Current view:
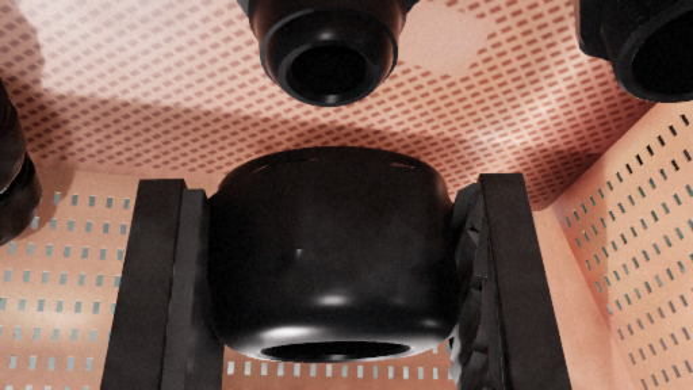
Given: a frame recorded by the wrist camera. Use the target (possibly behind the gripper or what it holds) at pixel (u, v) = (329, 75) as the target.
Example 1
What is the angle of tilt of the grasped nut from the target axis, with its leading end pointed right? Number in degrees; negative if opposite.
1

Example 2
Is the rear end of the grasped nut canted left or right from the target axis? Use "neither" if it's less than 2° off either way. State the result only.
neither

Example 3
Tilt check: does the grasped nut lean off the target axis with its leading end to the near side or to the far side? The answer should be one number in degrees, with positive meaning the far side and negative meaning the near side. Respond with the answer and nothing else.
-9

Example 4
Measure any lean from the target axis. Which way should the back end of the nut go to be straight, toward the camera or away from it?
Toward the camera, by 9°.

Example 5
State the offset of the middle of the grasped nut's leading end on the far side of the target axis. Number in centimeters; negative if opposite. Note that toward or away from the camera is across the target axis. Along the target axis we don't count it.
-0.35

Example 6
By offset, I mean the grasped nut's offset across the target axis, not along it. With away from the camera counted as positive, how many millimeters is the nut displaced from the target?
-3.5 mm

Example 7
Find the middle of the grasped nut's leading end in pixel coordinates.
[332, 192]

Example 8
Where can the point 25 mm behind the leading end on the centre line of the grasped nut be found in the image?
[335, 343]

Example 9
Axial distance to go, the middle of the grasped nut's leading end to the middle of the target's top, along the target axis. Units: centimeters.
2.81 cm

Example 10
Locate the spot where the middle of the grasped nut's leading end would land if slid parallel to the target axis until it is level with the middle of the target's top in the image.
[328, 63]
